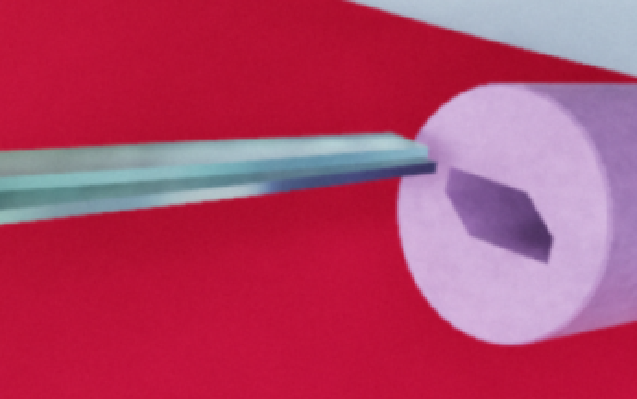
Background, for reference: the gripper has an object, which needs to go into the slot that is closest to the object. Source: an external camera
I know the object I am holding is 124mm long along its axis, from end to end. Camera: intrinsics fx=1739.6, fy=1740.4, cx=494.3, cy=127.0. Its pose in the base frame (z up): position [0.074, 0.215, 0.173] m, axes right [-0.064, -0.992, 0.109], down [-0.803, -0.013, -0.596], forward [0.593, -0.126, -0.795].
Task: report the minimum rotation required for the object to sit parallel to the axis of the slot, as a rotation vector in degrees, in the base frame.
[7, 2, 4]

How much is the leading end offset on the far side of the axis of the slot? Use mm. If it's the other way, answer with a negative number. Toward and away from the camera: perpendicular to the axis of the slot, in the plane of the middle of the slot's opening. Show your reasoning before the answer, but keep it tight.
Leading end at (415,152), slot at (498,214)
Gap along the axis ≈ 4.4 mm
Pushed straight in, it lands at (445,150)
Its miss has a component of 47.6 px further from the camera
Scale that way ≈ 9.05 px/mm
Offset = 47.6 / 9.05 = 5.3 mm
Final answer: 5.3

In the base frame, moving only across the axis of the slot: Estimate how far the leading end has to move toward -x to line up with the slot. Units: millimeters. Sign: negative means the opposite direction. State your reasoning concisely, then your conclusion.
Move toward the bottom of the picture ≈ 6.0 mm, along [-0.82, -0.08, -0.56]
Move further from the camera ≈ -5.3 mm, along [0.34, 0.73, -0.60]
x: 6.0 × -0.82 + -5.3 × 0.34 = -6.7 mm
Final answer: 6.7

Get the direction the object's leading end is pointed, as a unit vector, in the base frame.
[0.42, -0.78, -0.47]

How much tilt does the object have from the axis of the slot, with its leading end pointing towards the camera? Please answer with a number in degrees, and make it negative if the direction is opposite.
8
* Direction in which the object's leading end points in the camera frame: [0.69, -0.05, 0.72]
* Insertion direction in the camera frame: [0.58, -0.02, 0.81]
